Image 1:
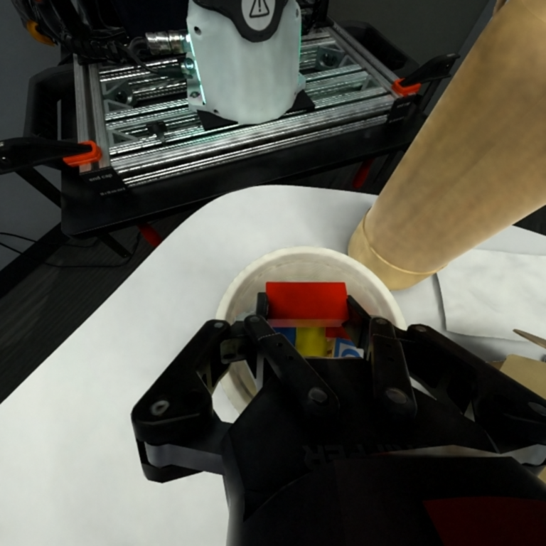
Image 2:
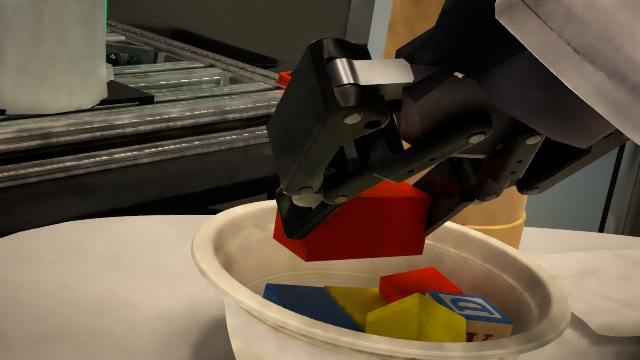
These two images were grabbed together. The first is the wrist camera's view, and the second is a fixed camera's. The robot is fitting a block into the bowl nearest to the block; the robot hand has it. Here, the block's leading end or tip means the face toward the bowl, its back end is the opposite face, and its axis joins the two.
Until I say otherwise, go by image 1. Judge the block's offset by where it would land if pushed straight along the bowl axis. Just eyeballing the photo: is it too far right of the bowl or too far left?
It's too far left.
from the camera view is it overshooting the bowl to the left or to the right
to the left
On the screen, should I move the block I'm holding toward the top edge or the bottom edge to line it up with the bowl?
bottom
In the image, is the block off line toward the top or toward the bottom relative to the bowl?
Toward the top
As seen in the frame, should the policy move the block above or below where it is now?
Below
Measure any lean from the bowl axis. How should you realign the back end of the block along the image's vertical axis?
Tilt it down
